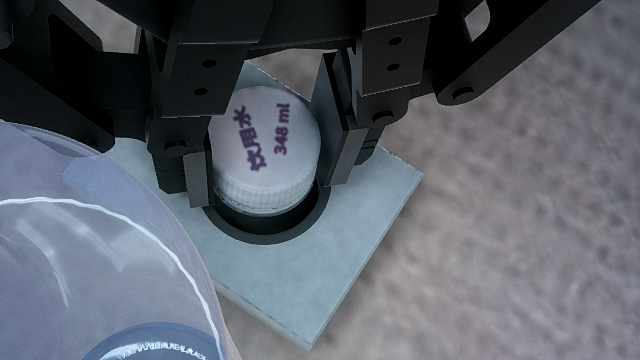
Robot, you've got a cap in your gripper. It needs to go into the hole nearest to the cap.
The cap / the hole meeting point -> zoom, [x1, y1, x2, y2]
[150, 60, 410, 320]
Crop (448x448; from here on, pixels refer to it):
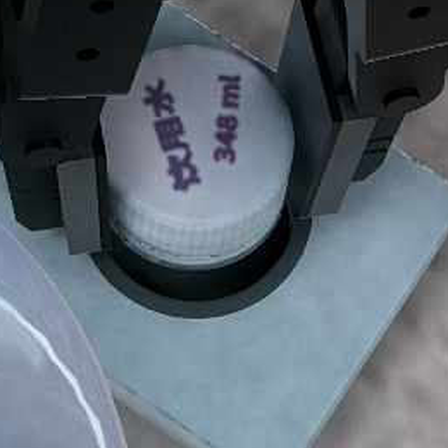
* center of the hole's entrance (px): (196, 204)
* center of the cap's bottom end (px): (191, 179)
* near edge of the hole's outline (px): (191, 301)
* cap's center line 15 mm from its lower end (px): (198, 144)
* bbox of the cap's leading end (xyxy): [95, 93, 286, 271]
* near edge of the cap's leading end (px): (187, 271)
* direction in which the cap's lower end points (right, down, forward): [-0.14, 0.34, 0.93]
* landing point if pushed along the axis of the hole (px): (191, 187)
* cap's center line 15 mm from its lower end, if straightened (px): (193, 146)
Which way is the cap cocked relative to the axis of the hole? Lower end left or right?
left
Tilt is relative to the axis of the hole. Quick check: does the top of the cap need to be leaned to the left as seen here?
Yes.
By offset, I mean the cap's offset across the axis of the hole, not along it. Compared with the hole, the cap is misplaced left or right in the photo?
Left
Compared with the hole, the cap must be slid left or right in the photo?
Right
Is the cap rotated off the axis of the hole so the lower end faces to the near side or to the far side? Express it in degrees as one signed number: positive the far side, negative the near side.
-1.6
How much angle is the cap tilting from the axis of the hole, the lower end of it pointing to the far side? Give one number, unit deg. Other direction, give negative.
-1.6
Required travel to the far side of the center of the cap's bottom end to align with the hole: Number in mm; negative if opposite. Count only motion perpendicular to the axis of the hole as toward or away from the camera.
-2.9
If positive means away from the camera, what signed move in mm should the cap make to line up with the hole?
-2.9 mm
